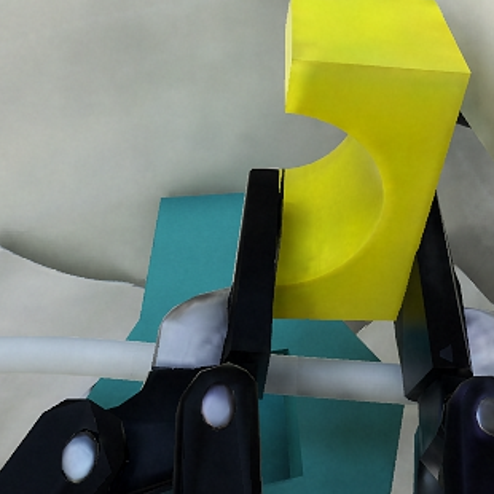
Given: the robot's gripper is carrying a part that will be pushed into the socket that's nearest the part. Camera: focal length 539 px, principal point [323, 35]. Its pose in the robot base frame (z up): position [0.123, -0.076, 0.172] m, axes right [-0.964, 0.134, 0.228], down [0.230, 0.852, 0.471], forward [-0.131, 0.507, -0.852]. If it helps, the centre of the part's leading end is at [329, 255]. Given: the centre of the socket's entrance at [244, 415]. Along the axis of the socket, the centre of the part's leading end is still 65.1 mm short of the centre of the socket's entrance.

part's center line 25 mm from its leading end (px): [346, 173]
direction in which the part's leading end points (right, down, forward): [-0.14, 0.88, 0.45]
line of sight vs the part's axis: 42 deg
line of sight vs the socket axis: 27 deg
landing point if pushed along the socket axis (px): [297, 413]
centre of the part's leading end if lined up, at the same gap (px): [264, 255]

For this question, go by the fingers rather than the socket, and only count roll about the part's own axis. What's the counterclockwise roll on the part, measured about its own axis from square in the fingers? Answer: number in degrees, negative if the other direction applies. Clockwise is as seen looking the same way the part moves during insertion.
0

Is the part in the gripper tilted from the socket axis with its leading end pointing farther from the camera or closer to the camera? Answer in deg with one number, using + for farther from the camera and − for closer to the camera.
0

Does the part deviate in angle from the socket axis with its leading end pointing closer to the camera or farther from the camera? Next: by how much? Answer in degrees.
0 deg

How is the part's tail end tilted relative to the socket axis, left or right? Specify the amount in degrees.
0 deg

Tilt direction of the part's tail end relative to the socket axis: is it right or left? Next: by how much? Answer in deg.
0 deg

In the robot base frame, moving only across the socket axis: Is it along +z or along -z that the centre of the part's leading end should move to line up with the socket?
-z

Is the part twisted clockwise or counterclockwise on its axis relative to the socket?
clockwise

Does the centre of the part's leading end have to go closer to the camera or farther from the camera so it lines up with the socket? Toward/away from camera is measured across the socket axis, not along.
closer

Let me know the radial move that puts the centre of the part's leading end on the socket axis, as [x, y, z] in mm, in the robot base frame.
[14.5, -4.2, -1.8]

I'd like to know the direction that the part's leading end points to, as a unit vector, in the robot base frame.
[0.28, 0.96, 0.00]

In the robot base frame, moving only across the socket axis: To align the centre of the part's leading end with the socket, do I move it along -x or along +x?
+x

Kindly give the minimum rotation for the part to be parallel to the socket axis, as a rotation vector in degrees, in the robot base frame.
[0, 0, 0]
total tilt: 0 deg
